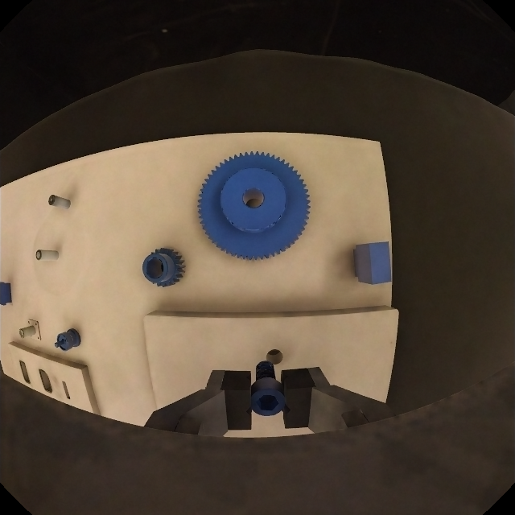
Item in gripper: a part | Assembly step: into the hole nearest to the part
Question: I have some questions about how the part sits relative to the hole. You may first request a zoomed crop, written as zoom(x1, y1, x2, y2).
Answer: zoom(200, 290, 310, 400)
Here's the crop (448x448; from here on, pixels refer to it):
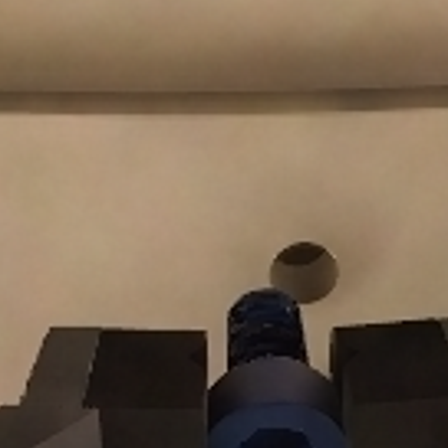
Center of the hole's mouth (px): (303, 274)
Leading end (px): (264, 318)
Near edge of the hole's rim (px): (300, 243)
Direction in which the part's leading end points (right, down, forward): [0.00, 0.00, 1.00]
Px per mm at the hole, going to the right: 7.5
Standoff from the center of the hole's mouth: 22.2 mm
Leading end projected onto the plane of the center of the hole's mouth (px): (259, 247)
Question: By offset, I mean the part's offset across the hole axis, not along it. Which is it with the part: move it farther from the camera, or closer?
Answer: Move it farther from the camera, 4.9 mm.
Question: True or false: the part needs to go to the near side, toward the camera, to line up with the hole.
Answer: False
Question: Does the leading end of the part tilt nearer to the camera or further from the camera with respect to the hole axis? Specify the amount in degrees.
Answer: 1 degree nearer
